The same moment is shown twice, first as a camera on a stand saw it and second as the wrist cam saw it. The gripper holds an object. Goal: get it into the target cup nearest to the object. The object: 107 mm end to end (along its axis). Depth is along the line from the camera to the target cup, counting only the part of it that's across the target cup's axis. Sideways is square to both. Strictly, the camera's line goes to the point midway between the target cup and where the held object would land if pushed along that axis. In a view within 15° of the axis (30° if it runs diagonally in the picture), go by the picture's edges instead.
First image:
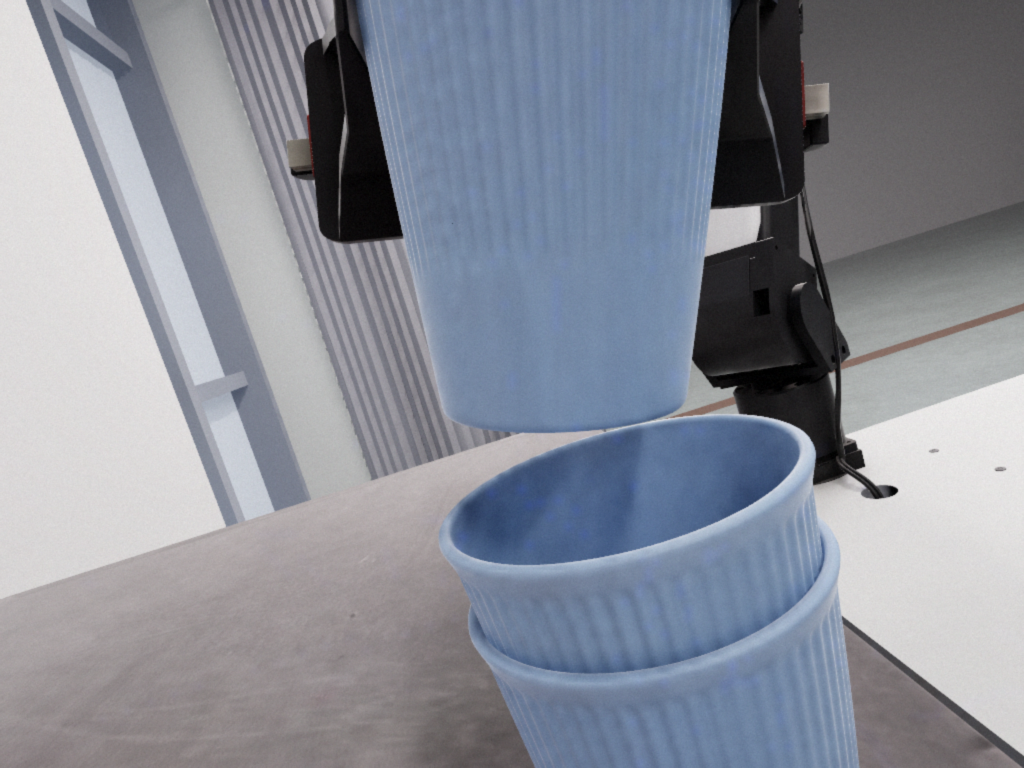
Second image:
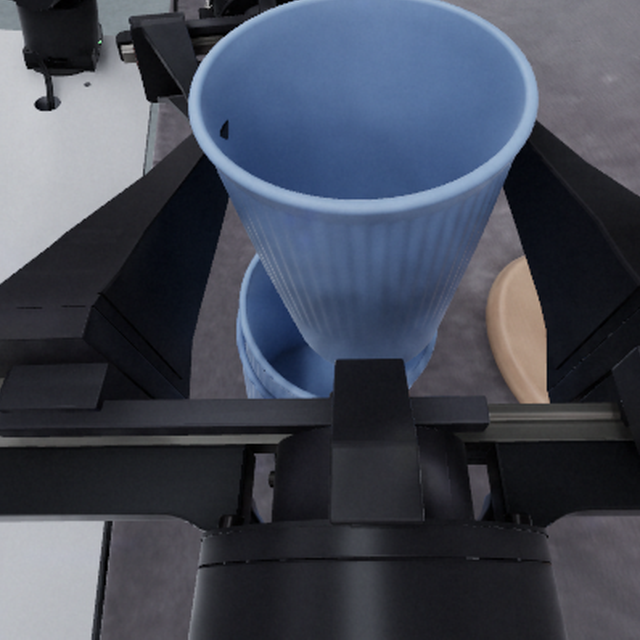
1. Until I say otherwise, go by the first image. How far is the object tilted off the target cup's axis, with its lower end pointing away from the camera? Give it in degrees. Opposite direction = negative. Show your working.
If it were straight, the object would be seen about 79° from end-on
It's seen about 78° from end-on
Its back end leans 79 - 78 = 1° towards the camera, so its lower end points away from the camera
Answer: 1

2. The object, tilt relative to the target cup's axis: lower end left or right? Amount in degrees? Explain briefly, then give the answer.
Lower end at (563, 403)
50 mm back along its center line: (551, 181)
If it were straight, that would be at (500, 191)
The difference has a component of 51.7 px right
At about 4.55 px/mm, that's 51.7 / 4.55 = 11.4 mm
Its back end leans asin(11.4 / 50) = 13° that way, so its lower end points left
Answer: 13° left

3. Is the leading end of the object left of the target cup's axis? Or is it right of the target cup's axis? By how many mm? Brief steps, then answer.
Lower end at (563, 403), target cup at (614, 477)
Gap along the axis ≈ 17.6 mm
Pushed straight in, it lands at (583, 473)
Its miss has a component of 28.4 px left
Scale that way ≈ 4.37 px/mm
Offset = 28.4 / 4.37 = 6.5 mm
Answer: 6.5 mm left

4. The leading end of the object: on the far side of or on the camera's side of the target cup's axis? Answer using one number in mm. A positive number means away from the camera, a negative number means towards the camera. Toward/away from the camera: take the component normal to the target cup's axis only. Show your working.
The first image: lower end at (563, 403), target cup at (614, 477)
The second image: lower end at (367, 298), target cup at (341, 299)
Let g be the gap along the axis, d the offset away from the first image's camera, and s the offset to the right in the first image
s ≈ -6.5 mm
In the first image it looks 19.2 mm out along the axis: 0.95 g + 0.31 d + 0.01 s = 19.2
In the second image it looks 3.9 mm out along the axis: 0.49 g - 0.82 d - 0.3 s = 3.9
Solving: g = 17.6 mm, d = 8.2 mm
Answer: 8.2
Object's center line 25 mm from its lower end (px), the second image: (366, 262)
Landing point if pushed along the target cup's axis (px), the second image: (358, 319)

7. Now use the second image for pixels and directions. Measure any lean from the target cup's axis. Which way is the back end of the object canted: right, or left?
It's canted left.
